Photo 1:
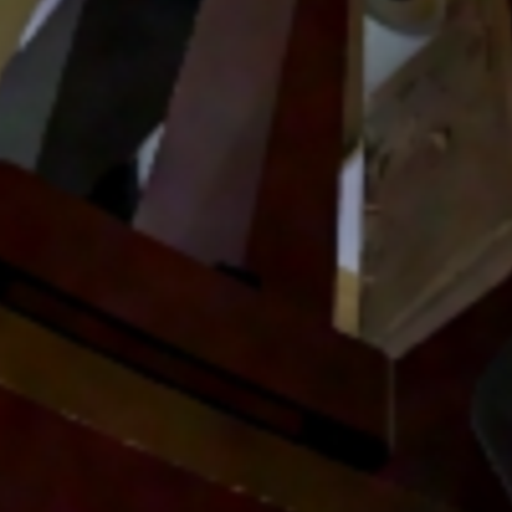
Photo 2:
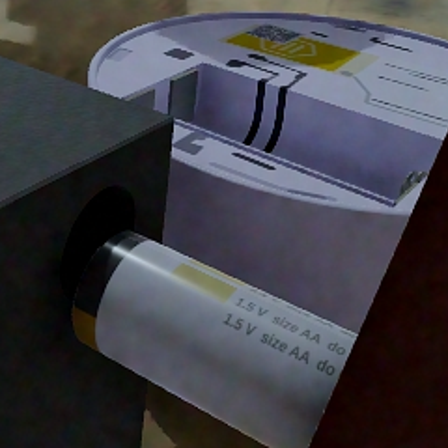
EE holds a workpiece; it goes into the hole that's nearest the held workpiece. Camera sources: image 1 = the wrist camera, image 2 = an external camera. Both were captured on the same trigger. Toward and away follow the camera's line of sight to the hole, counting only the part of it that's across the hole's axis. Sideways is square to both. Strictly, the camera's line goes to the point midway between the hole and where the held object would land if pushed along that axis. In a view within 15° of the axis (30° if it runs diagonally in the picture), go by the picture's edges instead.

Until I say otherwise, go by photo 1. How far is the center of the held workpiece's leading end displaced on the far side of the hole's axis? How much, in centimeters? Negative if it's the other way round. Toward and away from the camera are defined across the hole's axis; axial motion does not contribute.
0.40
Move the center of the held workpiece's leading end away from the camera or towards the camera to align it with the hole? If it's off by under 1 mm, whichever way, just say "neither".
Towards
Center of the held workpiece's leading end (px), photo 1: (173, 192)
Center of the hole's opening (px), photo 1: (143, 216)
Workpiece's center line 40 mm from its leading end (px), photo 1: (348, 24)
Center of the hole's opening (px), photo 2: (99, 244)
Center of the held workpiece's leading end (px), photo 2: (105, 284)
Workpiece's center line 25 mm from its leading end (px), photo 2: (294, 380)
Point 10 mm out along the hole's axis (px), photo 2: (167, 275)
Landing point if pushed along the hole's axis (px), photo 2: (86, 275)
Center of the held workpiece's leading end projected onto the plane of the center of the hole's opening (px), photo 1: (163, 201)
